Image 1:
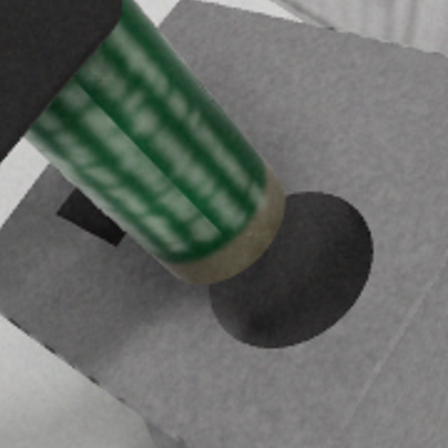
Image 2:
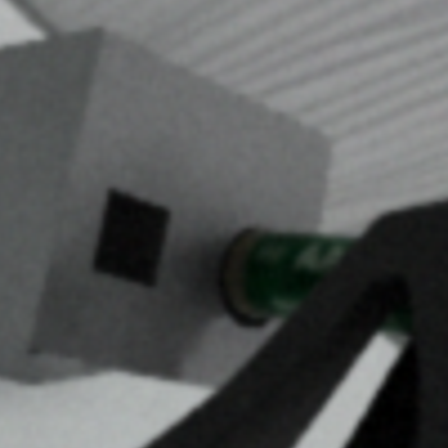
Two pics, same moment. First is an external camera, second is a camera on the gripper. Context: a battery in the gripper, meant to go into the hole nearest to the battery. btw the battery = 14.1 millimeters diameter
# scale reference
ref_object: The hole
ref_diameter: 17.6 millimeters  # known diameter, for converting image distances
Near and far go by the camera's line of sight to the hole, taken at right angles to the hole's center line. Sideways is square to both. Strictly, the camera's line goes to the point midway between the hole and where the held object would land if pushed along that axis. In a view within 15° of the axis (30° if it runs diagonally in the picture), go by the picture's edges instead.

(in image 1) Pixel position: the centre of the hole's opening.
(288, 266)
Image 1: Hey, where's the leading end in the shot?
(225, 224)
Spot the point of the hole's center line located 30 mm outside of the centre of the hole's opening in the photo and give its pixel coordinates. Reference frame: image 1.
(126, 68)
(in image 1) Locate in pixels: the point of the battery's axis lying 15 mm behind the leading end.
(140, 136)
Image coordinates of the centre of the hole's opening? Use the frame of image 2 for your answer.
(256, 277)
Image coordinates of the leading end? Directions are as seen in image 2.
(253, 272)
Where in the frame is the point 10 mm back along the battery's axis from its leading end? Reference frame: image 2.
(299, 277)
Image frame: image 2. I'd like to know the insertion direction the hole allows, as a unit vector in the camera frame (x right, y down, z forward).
[-0.69, 0.16, 0.71]
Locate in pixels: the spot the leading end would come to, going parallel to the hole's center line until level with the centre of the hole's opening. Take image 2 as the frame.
(232, 271)
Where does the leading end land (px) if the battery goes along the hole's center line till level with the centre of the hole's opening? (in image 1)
(246, 249)
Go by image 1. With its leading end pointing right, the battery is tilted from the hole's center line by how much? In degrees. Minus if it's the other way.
2
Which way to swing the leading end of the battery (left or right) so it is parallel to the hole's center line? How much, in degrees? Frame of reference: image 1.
2 deg left
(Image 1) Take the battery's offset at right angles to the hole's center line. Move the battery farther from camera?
No
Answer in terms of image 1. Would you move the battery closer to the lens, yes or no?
Yes
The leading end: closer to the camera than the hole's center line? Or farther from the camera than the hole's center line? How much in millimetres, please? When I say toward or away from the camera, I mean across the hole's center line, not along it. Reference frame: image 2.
6 mm closer
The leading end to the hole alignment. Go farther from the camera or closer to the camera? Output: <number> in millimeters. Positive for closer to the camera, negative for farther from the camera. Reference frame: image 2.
-6
